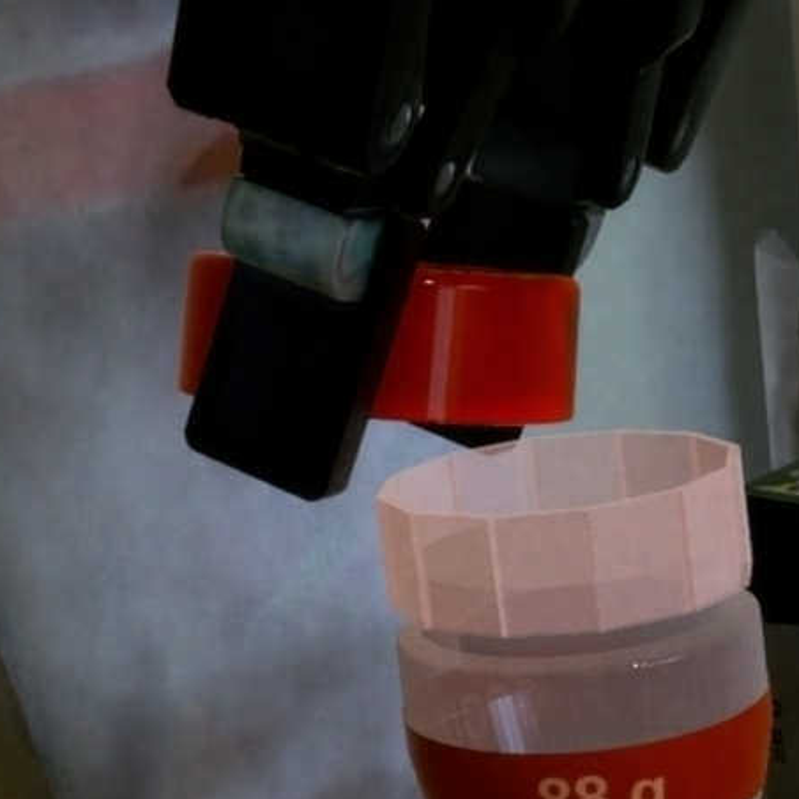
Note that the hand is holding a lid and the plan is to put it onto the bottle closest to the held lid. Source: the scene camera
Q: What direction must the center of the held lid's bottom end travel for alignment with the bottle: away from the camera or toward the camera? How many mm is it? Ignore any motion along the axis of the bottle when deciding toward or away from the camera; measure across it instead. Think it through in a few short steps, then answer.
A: Lower end at [374, 404], bottle at [557, 471]
Gap along the axis ≈ 9.5 mm
Pushed straight on, it lands at [383, 471]
Its miss has a component of 20.1 px away from the camera
Scale that way ≈ 1.55 px/mm
Offset = 20.1 / 1.55 = 13.0 mm
Answer: Toward, 13.0 mm
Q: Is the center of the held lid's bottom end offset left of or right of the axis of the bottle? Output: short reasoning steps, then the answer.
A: Lower end at [374, 404], bottle at [557, 471]
Gap along the axis ≈ 9.5 mm
Pushed straight on, it lands at [383, 471]
Its miss has a component of 172.0 px left
Scale that way ≈ 7.45 px/mm
Offset = 172.0 / 7.45 = 23.1 mm
Answer: Left
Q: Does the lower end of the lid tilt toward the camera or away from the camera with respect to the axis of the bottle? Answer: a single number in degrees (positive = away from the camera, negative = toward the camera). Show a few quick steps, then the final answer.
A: If it were straight, the lid would be seen about 80° from end-on
It's seen about 86° from end-on
Its top leans 86 - 80 = 6° away from the camera, so its lower end points toward the camera
Answer: -6
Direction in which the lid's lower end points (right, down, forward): [-0.07, 1.00, 0.05]
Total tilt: 13°
